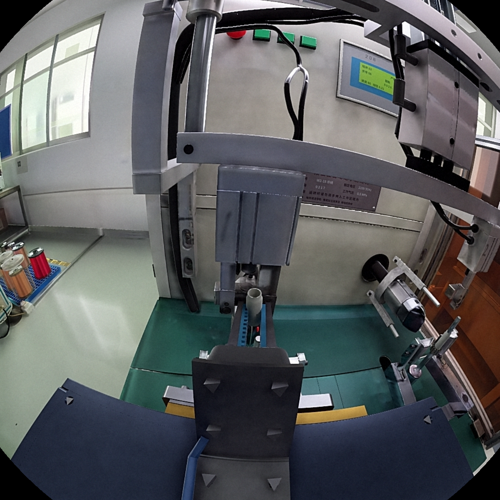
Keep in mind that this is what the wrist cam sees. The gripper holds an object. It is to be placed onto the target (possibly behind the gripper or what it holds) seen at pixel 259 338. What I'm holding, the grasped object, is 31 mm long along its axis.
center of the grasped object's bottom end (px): (253, 321)
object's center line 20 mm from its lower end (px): (254, 303)
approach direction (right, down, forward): [-0.09, 0.87, 0.48]
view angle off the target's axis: 39 deg
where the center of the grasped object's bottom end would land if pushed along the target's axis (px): (251, 337)
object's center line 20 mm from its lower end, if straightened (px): (256, 301)
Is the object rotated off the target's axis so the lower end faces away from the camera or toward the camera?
away
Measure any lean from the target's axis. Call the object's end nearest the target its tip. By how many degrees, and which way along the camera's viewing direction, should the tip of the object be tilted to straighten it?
6° toward the camera
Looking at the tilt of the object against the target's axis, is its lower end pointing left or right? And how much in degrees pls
4 deg right
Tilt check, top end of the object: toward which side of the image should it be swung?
Right
